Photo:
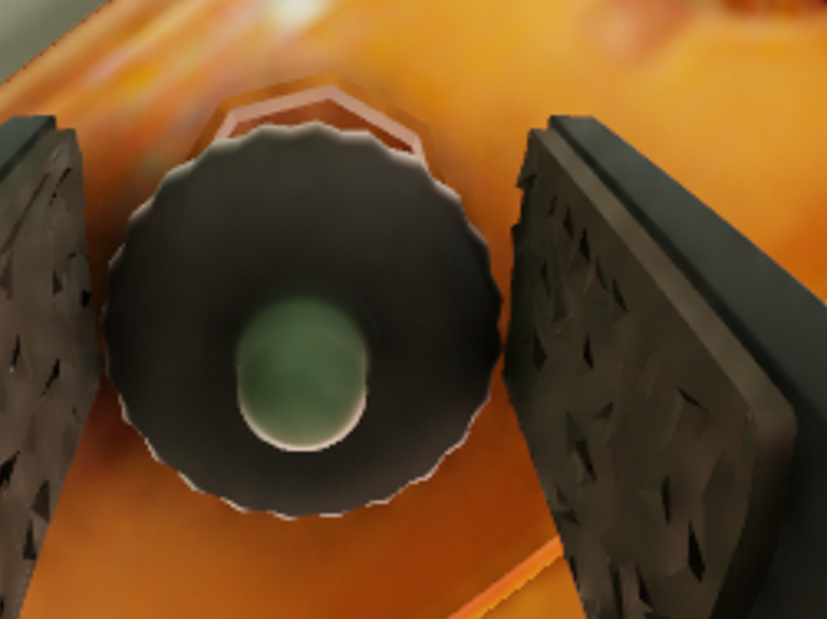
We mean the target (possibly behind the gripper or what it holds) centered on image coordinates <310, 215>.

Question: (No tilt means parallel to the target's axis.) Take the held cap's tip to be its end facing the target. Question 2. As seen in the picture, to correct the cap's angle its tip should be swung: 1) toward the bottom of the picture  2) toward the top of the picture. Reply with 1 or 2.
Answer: 1
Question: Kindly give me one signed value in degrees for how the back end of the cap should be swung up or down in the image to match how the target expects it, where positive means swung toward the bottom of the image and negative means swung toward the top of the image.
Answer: -16°
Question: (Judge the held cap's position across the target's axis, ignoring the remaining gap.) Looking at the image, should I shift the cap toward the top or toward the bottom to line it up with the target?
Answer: Shift it toward the top of the image.
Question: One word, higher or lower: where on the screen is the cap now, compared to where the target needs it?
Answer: lower
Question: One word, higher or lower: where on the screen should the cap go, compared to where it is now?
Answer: higher
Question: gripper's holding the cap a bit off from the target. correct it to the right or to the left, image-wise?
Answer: to the right
